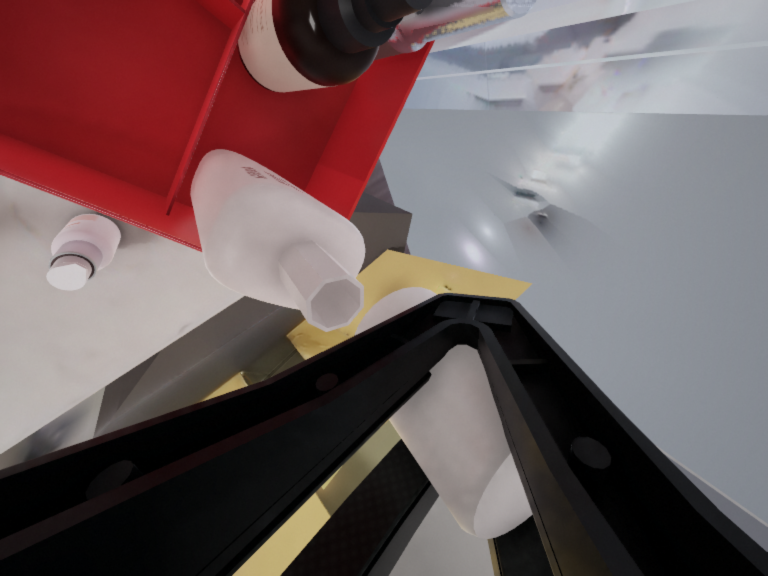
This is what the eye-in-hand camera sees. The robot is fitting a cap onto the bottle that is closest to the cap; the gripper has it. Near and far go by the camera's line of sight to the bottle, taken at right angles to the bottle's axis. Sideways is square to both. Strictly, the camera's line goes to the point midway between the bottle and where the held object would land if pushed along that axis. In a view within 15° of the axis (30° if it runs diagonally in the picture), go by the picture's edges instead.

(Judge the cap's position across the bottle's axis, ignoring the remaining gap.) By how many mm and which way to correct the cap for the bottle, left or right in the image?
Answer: 6.9 mm left
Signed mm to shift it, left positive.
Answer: 6.9 mm
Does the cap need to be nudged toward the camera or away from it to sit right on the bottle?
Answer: Away from it
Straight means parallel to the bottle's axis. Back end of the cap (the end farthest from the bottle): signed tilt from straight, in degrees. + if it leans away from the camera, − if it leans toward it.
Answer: -7.4°
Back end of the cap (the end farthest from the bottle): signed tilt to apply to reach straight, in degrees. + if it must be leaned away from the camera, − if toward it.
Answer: 7.4°
